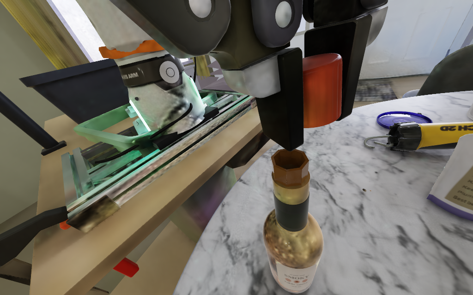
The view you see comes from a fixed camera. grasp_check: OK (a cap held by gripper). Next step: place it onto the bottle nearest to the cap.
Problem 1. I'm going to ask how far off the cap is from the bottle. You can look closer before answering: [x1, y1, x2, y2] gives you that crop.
[240, 60, 400, 220]
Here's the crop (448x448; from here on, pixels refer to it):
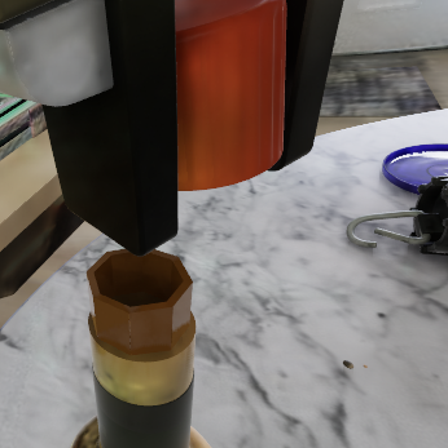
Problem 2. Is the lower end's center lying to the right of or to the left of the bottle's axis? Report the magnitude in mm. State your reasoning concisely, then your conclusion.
Lower end at (193, 153), bottle at (135, 276)
Gap along the axis ≈ 21.5 mm
Pushed straight on, it lands at (186, 257)
Its miss has a component of 50.5 px to the right
Scale that way ≈ 5.74 px/mm
Offset = 50.5 / 5.74 = 8.8 mm
Answer: 8.8 mm right
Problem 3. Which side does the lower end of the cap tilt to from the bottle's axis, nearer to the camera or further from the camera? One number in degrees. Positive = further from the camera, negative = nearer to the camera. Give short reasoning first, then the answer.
If it were straight, the cap would be seen about 63° from end-on
It's seen about 62° from end-on
Its tail end leans 63 - 62 = 1° nearer to the camera, so its lower end points further from the camera
Answer: 1
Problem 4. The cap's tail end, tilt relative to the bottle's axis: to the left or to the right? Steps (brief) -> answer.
Lower end at (193, 153)
20 mm back along its center line: (193, 18)
If it were straight, that would be at (202, 15)
The difference has a component of 9.1 px to the left
At about 8.58 px/mm, that's 9.1 / 8.58 = 1.1 mm
Its tail end leans asin(1.1 / 20) = 3° that way, so its lower end points to the right
Answer: left
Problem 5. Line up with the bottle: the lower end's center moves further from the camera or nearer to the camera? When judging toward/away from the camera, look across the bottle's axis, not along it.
nearer
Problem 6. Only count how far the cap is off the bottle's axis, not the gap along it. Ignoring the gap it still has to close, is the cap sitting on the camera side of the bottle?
No
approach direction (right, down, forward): [0.23, 0.79, 0.57]
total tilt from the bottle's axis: 3 deg
